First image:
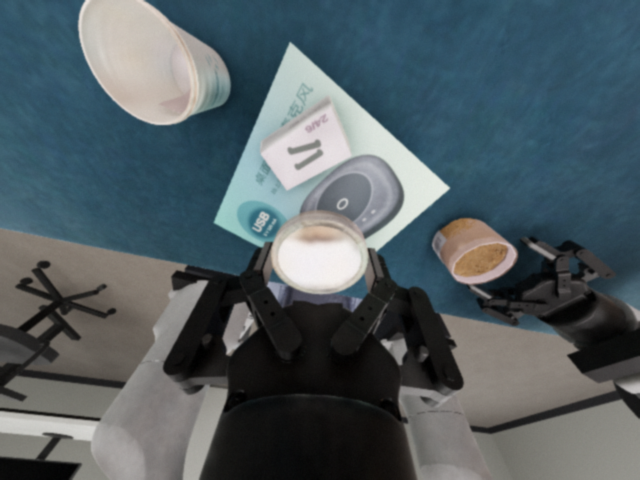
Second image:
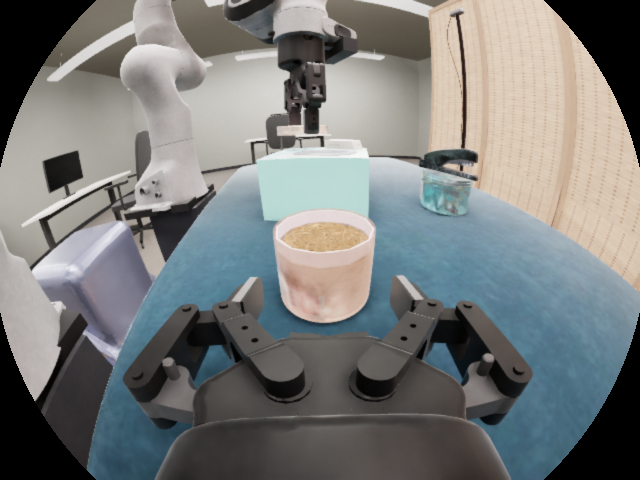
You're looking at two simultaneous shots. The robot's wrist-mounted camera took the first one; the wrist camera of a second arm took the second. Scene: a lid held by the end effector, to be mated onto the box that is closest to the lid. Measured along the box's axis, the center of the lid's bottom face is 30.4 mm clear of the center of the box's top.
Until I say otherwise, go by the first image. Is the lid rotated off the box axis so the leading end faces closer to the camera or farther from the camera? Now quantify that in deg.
1.4° farther
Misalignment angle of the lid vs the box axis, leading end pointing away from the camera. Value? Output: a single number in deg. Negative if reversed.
+1.4
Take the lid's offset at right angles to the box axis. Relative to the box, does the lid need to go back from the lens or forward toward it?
Forward toward the lens, 29.2 mm.
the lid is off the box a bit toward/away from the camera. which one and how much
away, 29.2 mm
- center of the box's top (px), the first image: [321, 207]
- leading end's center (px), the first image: [319, 251]
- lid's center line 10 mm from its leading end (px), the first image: [319, 258]
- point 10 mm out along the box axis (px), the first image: [321, 212]
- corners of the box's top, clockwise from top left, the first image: [289, 40], [451, 188], [336, 286], [212, 223]
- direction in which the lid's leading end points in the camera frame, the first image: [0.03, -0.57, 0.82]
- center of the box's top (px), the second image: [319, 150]
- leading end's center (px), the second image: [302, 134]
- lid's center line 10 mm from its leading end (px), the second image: [302, 128]
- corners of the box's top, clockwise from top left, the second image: [255, 159], [288, 148], [366, 147], [369, 157]
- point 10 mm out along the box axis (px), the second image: [319, 145]
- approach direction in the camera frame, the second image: [0.03, 0.88, 0.47]
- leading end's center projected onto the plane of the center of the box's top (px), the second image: [303, 152]
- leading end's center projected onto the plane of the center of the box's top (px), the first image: [320, 232]
